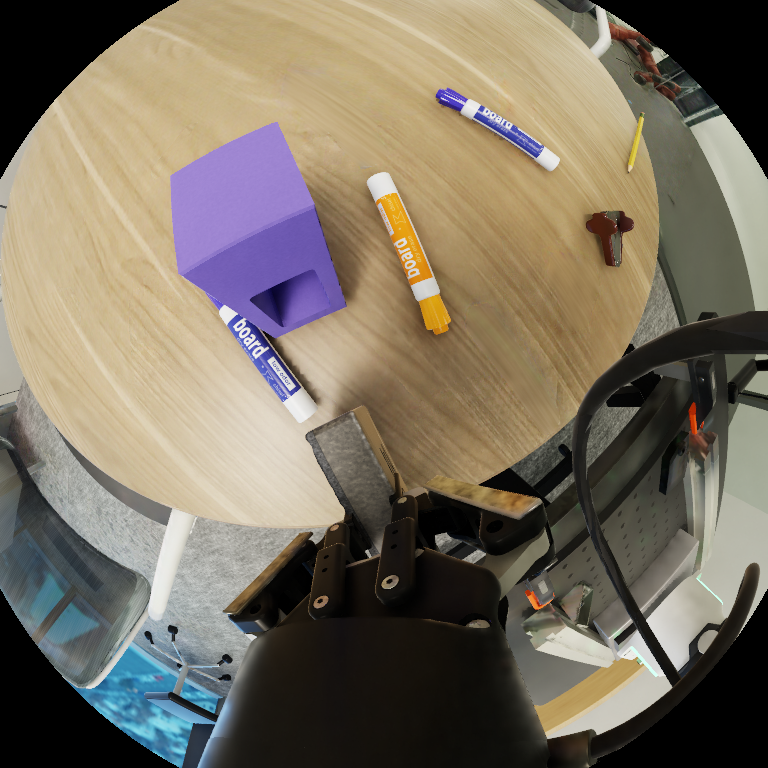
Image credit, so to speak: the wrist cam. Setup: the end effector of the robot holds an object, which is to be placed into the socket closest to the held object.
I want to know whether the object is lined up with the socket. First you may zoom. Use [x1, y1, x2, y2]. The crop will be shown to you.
[120, 140, 560, 580]
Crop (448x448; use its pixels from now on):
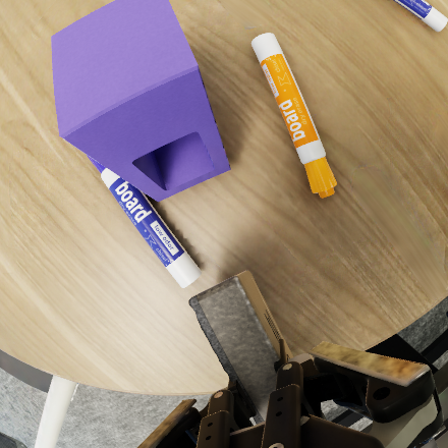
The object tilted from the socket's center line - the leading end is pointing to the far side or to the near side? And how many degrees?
near side, 1 degree
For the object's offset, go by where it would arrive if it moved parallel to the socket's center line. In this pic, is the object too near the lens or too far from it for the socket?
Too far
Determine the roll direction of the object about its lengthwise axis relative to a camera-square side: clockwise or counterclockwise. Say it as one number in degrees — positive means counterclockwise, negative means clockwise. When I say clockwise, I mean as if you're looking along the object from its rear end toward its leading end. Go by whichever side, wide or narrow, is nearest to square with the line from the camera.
13
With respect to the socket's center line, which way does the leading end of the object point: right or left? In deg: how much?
left, 3 degrees
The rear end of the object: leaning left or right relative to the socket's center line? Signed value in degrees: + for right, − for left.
3
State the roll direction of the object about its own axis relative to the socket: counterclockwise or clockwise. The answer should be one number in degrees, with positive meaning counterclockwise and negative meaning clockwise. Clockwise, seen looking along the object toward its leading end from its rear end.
5
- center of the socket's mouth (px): (178, 165)
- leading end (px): (221, 282)
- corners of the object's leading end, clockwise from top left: (186, 299), (209, 288), (248, 268), (236, 274)
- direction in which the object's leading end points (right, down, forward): [-0.44, -0.90, 0.03]
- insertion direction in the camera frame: [-0.39, -0.92, 0.06]
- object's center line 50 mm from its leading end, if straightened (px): (255, 359)
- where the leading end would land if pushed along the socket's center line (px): (183, 188)
